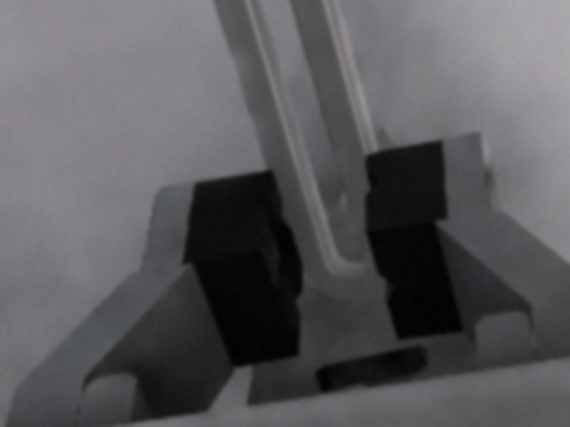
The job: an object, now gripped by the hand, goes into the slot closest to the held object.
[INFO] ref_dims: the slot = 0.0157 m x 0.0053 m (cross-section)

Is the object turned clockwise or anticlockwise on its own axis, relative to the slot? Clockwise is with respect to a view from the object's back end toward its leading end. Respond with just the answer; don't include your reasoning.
clockwise
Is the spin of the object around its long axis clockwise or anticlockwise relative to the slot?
clockwise
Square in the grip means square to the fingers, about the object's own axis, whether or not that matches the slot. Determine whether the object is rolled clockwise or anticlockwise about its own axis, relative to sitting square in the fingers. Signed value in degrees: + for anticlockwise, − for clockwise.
-10.1
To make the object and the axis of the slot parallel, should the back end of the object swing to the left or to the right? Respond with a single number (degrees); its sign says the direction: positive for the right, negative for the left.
-2.9
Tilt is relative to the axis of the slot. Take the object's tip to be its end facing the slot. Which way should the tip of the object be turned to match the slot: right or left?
Right
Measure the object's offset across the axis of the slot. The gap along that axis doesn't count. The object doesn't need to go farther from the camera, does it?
No, it doesn't.
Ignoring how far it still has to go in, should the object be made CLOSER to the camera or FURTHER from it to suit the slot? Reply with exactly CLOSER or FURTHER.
CLOSER
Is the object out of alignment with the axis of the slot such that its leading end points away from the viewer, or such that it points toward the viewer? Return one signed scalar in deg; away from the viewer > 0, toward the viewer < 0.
5.4
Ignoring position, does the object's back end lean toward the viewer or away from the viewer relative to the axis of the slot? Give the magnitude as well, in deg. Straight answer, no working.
toward, 5.4 degrees
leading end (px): (362, 296)
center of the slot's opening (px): (370, 368)
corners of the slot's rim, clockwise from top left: (315, 367), (428, 343), (428, 369), (312, 394)
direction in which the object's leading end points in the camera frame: [0.22, 0.84, 0.49]
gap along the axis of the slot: 7.9 mm
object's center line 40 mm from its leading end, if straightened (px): (266, 36)
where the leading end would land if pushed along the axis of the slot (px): (378, 342)
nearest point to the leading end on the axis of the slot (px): (353, 322)
